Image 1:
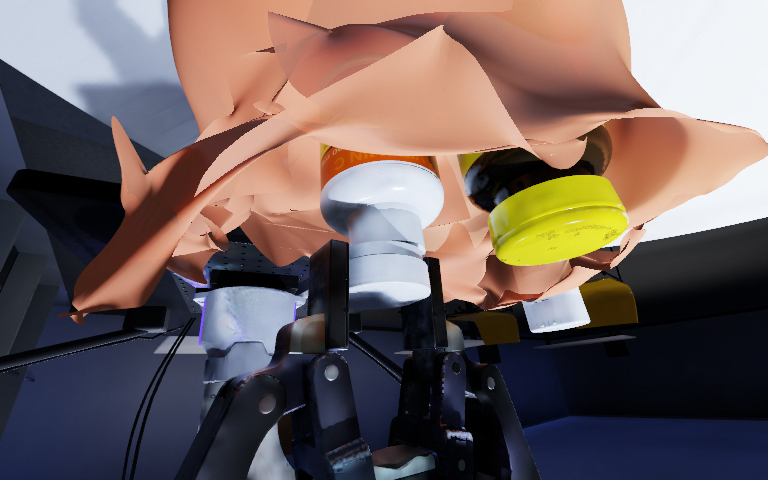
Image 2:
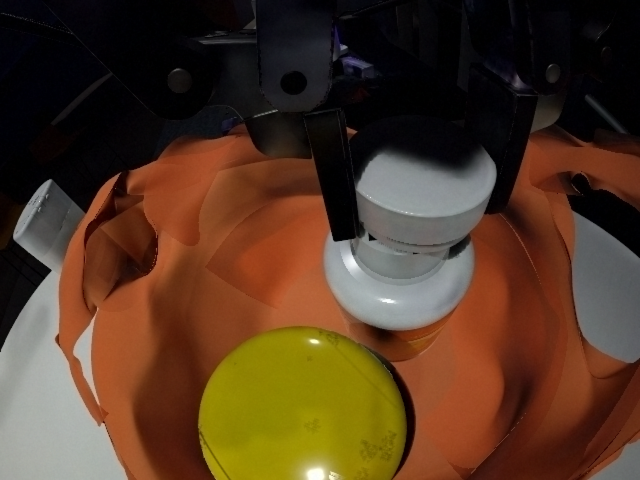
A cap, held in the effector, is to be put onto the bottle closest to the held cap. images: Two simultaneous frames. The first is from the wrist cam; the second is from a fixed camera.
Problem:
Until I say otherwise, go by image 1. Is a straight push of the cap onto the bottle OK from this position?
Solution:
No. Move the cap 4.2 mm to the right and 1.9 mm away from the viewer. Then slide it straight on.
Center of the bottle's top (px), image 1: [387, 256]
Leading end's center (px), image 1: [378, 259]
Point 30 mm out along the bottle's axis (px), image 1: [395, 328]
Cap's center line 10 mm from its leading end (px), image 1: [379, 282]
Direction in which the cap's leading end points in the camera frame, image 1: [-0.08, -0.90, 0.42]
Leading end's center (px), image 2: [416, 198]
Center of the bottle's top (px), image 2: [401, 207]
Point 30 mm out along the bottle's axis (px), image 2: [402, 118]
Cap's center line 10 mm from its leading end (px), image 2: [418, 173]
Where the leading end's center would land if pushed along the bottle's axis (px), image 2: [415, 202]
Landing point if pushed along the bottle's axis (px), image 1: [377, 255]
